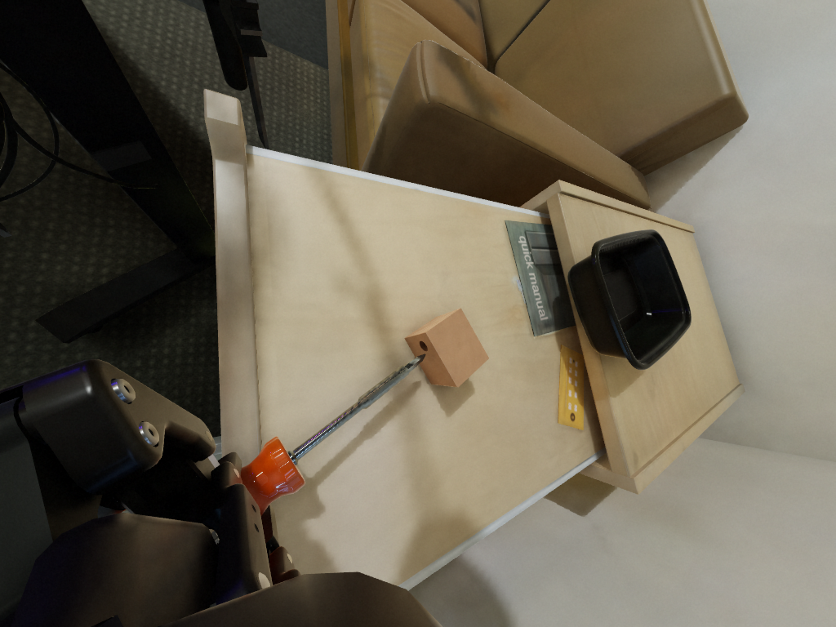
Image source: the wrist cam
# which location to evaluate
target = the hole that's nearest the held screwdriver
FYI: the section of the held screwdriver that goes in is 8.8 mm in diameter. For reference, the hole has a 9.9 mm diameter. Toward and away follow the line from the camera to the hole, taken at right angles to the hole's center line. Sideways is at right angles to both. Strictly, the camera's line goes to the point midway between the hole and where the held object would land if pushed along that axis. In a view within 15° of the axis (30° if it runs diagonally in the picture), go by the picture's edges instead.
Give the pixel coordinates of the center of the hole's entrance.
(423, 346)
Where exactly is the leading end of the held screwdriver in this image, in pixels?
(425, 354)
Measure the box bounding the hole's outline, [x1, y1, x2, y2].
[419, 340, 427, 351]
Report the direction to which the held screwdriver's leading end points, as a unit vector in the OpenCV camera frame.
[0.69, -0.43, 0.58]
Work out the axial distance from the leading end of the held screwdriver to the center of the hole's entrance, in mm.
4
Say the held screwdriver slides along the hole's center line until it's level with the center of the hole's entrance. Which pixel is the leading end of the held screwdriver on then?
(429, 351)
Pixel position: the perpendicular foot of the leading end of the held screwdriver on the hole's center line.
(419, 349)
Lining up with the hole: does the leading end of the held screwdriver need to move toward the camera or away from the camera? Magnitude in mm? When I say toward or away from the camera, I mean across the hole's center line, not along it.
3 mm away
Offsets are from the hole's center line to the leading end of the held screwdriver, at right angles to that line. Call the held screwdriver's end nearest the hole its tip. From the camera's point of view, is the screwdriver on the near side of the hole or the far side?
The near side.
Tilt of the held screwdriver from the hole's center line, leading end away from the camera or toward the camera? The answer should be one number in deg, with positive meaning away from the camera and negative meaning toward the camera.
6.2
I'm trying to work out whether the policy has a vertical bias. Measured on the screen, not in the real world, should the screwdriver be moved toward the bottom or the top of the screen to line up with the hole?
Top
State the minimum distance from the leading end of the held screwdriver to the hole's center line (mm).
7
